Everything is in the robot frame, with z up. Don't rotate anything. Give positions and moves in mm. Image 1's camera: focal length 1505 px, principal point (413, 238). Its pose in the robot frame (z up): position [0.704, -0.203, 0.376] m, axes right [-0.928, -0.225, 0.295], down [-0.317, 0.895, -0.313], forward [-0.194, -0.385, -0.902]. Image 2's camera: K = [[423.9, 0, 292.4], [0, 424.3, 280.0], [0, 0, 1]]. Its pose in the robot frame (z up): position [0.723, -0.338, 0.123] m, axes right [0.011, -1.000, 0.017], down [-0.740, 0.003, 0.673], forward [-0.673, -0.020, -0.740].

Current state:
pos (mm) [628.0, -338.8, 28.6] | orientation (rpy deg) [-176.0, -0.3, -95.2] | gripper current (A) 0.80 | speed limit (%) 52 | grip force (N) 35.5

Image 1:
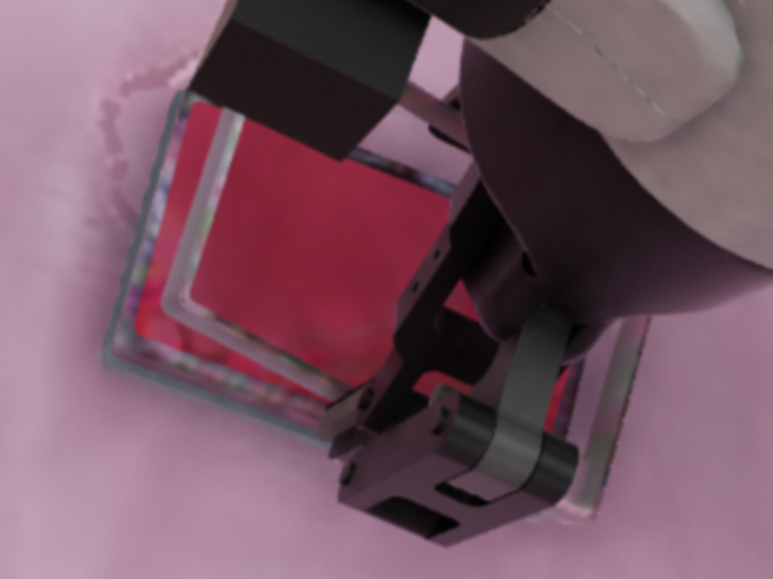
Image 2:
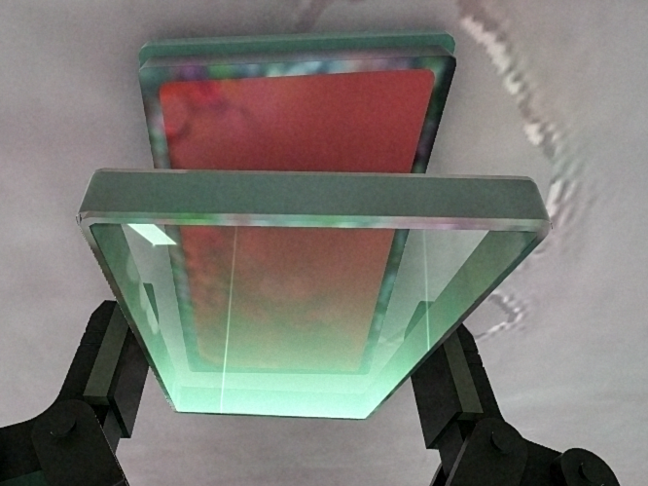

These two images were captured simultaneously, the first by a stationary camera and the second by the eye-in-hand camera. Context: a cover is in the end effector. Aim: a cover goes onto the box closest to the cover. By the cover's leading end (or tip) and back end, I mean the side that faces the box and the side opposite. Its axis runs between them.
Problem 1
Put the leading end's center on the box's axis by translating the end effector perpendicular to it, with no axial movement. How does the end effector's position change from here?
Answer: [6.5, -0.2, 0.0]
